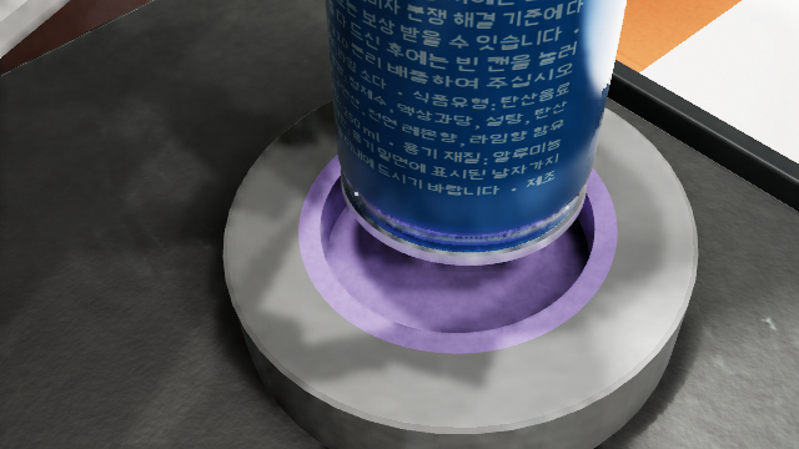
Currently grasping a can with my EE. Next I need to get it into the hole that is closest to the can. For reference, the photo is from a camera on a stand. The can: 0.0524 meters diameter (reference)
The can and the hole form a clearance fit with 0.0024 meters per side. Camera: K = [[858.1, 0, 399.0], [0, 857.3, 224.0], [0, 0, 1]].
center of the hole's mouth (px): (455, 218)
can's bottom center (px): (462, 176)
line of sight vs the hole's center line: 41°
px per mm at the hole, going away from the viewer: 3.6
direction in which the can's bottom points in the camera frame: [0.01, 0.70, 0.71]
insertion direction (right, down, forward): [0.06, 0.65, 0.76]
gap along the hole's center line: 3.6 mm
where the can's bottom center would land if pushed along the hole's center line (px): (462, 188)
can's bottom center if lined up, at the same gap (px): (455, 206)
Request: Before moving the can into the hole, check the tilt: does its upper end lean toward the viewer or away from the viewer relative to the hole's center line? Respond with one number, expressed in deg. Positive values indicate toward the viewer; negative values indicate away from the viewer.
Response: -4
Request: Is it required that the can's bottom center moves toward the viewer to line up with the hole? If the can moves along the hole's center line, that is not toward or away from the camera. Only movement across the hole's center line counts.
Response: yes
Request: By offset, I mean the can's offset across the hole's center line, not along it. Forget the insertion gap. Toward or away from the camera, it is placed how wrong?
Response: Too far away from the camera
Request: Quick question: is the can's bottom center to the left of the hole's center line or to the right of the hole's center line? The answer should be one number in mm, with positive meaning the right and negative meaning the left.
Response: 1.5
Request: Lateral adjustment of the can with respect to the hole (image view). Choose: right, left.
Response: Left
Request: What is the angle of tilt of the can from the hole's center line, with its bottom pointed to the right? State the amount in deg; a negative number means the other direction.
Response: -3
